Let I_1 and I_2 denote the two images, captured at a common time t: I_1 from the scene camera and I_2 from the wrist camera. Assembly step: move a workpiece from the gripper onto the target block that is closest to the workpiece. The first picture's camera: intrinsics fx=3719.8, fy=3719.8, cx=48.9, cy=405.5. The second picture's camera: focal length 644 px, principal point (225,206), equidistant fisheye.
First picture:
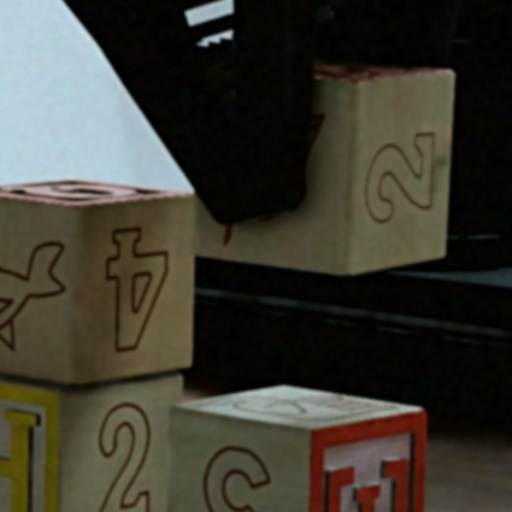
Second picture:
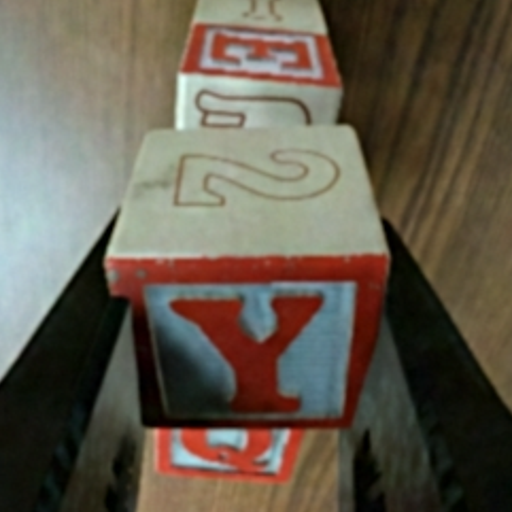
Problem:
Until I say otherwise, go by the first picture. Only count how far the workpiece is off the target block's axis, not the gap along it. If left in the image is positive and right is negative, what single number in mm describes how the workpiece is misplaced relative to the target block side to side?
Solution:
-3 mm
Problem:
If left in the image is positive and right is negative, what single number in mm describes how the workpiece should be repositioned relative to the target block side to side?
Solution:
+3 mm
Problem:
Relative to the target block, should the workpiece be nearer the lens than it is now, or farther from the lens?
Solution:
Farther
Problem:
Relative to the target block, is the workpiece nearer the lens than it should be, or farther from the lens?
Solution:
Nearer
